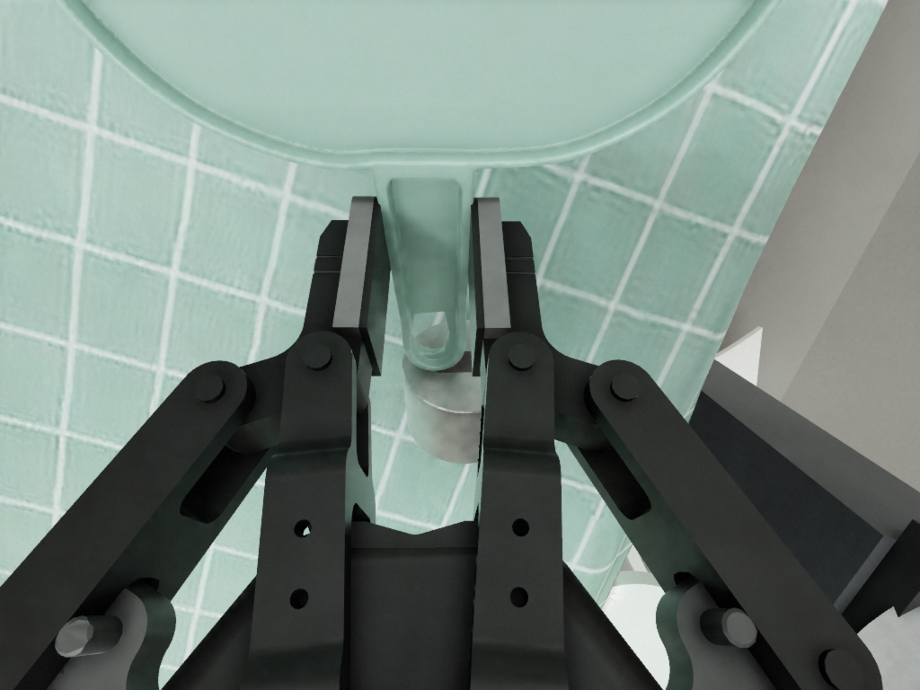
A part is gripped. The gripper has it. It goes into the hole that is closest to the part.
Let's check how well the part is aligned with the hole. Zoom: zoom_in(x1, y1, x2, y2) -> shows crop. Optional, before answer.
zoom_in(300, 180, 550, 430)
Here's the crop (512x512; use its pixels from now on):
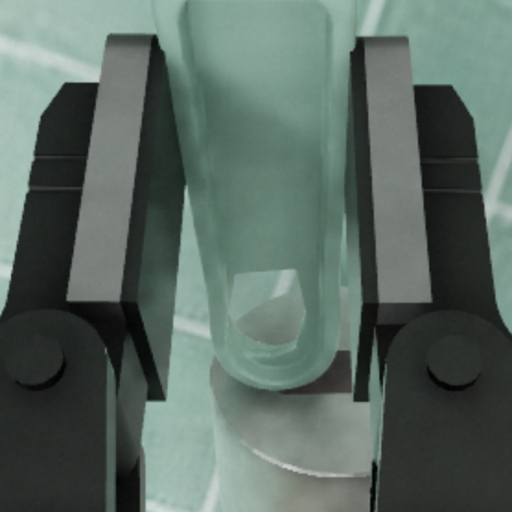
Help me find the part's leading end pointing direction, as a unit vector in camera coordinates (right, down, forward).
[-0.01, 0.58, 0.81]
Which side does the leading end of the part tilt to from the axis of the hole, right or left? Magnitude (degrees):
1° right
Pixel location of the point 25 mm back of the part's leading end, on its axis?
[271, 280]
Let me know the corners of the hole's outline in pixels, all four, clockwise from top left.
[274, 351], [399, 349], [404, 392], [274, 394]
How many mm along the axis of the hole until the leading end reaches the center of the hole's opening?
0.5 mm
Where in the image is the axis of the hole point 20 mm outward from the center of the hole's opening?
[342, 286]
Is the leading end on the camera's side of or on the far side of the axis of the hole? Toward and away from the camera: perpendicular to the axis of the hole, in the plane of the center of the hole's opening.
camera's side
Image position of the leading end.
[276, 373]
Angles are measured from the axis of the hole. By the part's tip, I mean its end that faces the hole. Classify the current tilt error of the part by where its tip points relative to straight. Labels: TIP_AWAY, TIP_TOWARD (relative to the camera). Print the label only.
TIP_AWAY
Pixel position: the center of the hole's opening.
[338, 371]
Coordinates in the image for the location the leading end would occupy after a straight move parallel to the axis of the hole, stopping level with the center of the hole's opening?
[276, 375]
